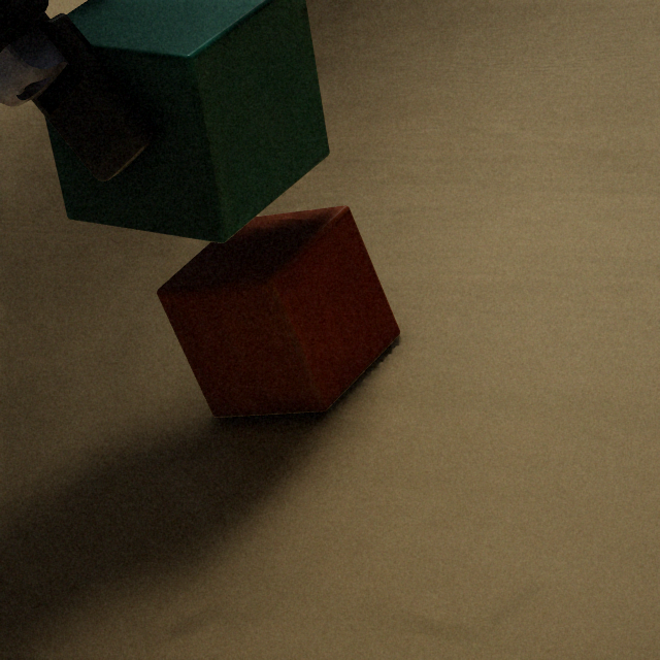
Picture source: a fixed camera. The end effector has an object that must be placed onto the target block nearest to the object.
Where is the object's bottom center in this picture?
(200,187)
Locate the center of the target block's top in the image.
(251,247)
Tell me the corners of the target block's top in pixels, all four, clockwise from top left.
(152,291), (236,216), (350,202), (268,280)
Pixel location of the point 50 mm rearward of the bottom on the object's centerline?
(164,7)
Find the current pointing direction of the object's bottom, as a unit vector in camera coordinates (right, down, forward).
[0.15, 0.86, 0.49]
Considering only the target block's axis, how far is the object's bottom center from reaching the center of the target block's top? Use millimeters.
19 mm
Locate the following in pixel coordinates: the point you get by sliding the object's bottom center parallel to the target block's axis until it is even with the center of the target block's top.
(228,251)
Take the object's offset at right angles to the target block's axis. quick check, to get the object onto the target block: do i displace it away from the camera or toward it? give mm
toward the camera, 4 mm
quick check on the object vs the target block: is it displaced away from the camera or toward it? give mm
away from the camera, 4 mm
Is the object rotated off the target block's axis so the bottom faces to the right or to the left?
Left
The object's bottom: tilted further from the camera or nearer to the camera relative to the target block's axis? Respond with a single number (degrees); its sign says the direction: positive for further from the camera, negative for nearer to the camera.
9
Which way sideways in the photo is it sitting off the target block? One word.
left
